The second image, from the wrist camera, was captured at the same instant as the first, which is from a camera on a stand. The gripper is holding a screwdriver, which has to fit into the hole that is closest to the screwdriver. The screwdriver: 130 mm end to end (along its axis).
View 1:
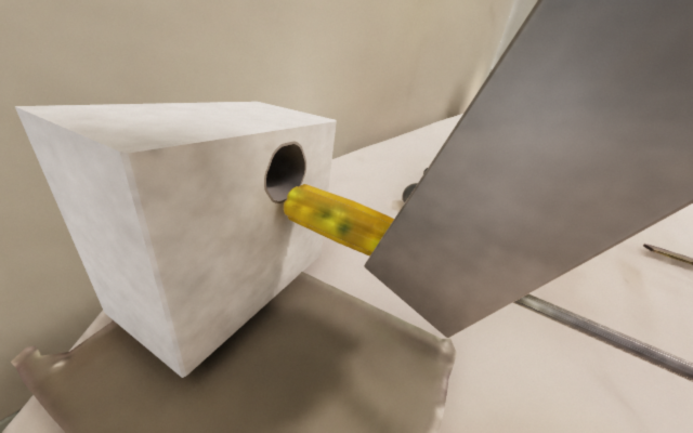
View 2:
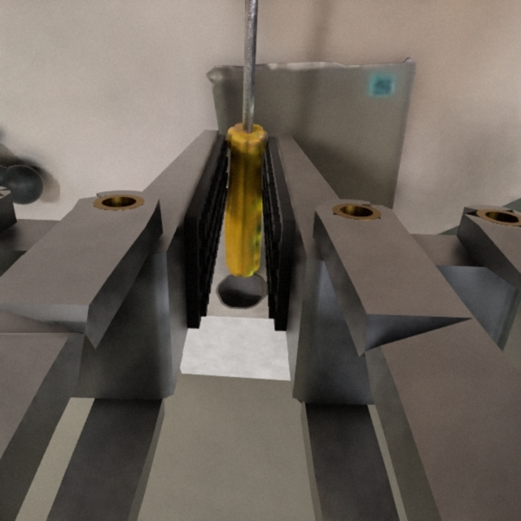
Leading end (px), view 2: [242, 268]
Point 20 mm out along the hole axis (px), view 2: [236, 248]
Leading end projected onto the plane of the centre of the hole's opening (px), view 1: [288, 199]
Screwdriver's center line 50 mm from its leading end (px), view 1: [454, 270]
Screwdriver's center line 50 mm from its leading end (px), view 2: [246, 154]
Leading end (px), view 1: [294, 201]
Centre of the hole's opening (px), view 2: [242, 289]
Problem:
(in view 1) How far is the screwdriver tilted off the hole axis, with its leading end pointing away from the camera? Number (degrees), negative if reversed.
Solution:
7.5
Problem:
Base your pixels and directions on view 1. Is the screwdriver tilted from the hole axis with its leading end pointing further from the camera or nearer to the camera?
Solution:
Further
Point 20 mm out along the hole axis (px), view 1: [345, 194]
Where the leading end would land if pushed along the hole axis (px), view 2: [243, 272]
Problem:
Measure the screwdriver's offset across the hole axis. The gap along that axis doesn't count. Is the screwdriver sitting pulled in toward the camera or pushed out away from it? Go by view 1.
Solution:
Pushed out away from the camera, 5 mm.
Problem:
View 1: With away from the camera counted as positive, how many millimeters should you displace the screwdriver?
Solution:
-5 mm
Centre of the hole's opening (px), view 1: [287, 174]
